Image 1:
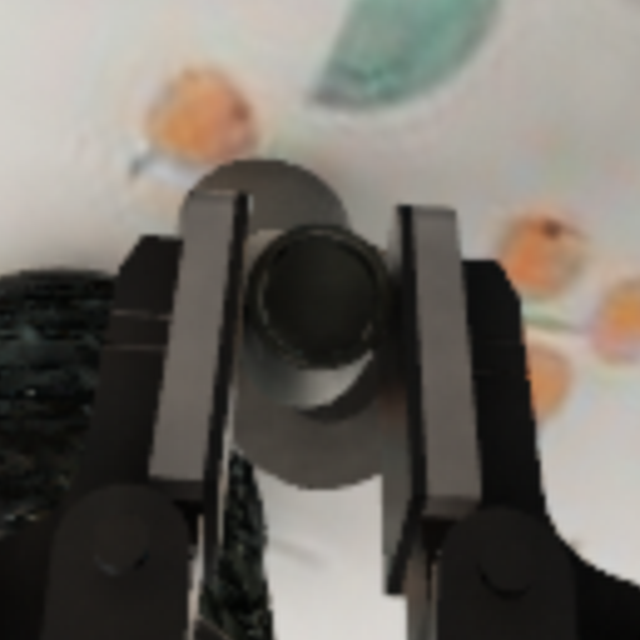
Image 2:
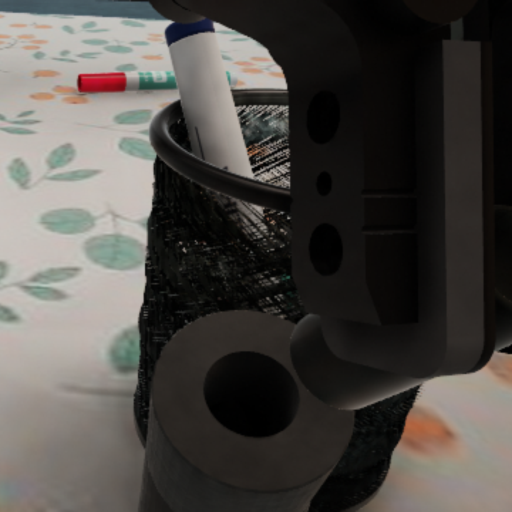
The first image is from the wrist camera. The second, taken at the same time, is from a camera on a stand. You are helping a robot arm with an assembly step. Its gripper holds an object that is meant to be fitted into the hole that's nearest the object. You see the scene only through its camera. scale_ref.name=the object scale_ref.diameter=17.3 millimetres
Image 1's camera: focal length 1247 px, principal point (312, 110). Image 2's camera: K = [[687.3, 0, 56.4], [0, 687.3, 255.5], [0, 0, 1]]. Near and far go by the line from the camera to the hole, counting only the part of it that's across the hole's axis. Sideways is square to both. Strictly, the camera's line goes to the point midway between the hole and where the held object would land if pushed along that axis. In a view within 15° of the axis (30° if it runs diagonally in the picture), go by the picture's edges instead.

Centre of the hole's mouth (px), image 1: (331, 362)
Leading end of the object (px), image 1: (301, 343)
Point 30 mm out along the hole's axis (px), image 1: (403, 393)
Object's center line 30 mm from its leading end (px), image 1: (315, 308)
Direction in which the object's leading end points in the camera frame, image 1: [-0.06, 0.31, 0.95]
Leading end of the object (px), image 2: (335, 359)
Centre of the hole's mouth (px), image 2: (251, 392)
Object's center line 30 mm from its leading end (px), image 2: (466, 291)
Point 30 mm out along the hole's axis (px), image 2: (279, 309)
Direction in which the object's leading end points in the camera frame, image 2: [-0.21, 0.43, 0.88]
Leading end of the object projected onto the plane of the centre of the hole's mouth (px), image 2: (312, 403)
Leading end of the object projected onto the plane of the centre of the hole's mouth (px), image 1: (268, 329)

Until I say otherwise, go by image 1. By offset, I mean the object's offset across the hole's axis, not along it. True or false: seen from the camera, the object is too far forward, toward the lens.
True

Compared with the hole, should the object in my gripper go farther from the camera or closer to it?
It should go farther from the camera.
